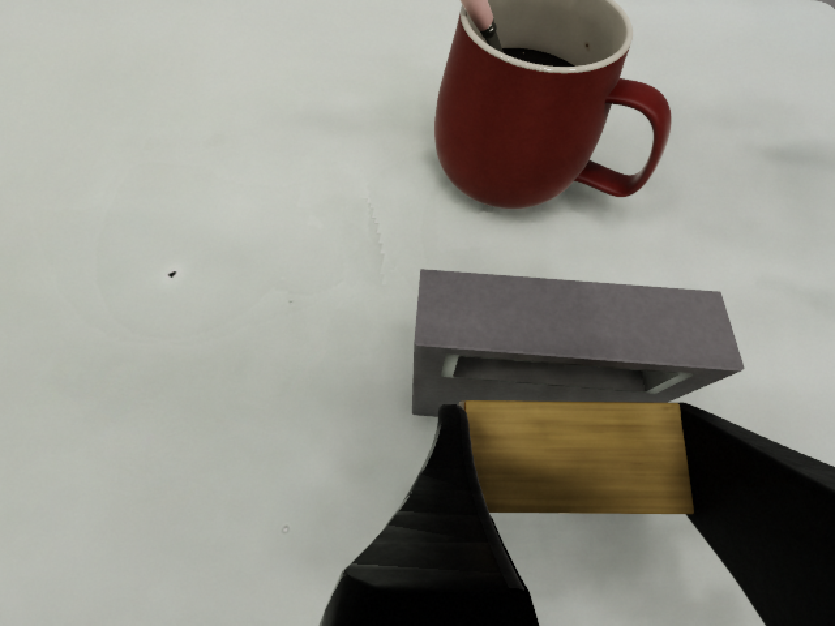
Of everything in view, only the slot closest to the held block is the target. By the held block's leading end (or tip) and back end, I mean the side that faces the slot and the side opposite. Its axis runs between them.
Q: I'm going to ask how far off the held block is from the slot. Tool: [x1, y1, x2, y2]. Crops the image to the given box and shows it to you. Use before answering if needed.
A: [350, 210, 750, 610]
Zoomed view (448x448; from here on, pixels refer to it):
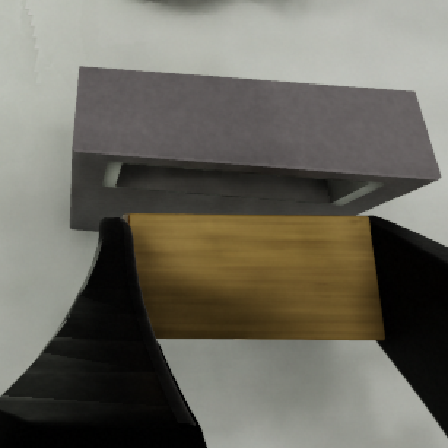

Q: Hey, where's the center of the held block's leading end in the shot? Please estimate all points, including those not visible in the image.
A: (238, 214)

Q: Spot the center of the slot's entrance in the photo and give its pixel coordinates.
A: (233, 184)

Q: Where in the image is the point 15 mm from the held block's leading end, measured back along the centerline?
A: (242, 276)

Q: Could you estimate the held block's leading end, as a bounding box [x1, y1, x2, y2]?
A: [121, 213, 370, 215]

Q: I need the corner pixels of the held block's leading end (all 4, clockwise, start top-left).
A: (121, 213), (128, 213), (370, 215), (334, 215)

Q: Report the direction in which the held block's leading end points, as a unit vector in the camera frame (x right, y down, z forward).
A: [0.01, -0.97, 0.23]

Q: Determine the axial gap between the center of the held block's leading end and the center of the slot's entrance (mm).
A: 8.5 mm

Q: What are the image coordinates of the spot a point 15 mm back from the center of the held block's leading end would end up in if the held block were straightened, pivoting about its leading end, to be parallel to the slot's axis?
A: (243, 276)

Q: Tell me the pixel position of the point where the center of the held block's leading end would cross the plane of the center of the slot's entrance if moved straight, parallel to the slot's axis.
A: (235, 182)

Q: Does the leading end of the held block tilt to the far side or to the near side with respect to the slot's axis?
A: near side

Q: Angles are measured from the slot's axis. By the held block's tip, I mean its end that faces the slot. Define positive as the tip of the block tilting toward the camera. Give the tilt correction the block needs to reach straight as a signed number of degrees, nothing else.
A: -14

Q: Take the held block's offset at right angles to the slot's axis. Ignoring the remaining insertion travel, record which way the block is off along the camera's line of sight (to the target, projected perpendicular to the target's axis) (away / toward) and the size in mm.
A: Toward, 1.8 mm

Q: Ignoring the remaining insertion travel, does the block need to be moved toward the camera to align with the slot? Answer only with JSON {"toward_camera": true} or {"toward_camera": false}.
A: {"toward_camera": false}

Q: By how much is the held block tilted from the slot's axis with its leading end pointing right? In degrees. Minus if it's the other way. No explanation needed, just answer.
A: 1
